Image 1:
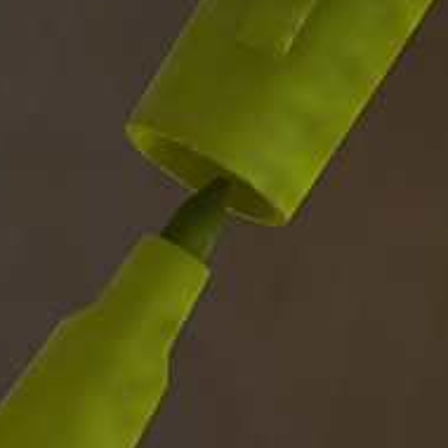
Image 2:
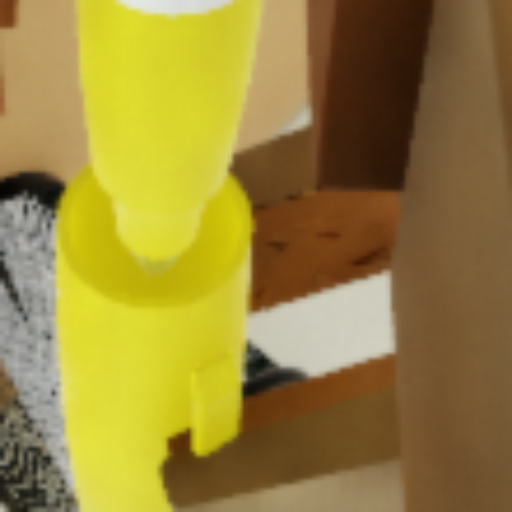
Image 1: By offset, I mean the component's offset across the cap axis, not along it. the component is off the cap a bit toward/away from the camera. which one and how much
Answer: toward, 3.5 mm

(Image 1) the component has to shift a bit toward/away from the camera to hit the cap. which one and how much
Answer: away, 3.5 mm

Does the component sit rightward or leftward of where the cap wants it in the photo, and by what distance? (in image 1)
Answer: Rightward, 1.3 mm

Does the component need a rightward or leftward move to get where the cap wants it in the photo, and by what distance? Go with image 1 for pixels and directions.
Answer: Leftward, 1.3 mm

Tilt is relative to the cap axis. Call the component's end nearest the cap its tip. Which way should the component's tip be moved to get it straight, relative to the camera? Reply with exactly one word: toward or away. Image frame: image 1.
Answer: toward

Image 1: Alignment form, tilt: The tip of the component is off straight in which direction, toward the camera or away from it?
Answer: The tip is off straight by 2° away from the camera.

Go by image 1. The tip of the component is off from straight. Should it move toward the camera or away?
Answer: toward
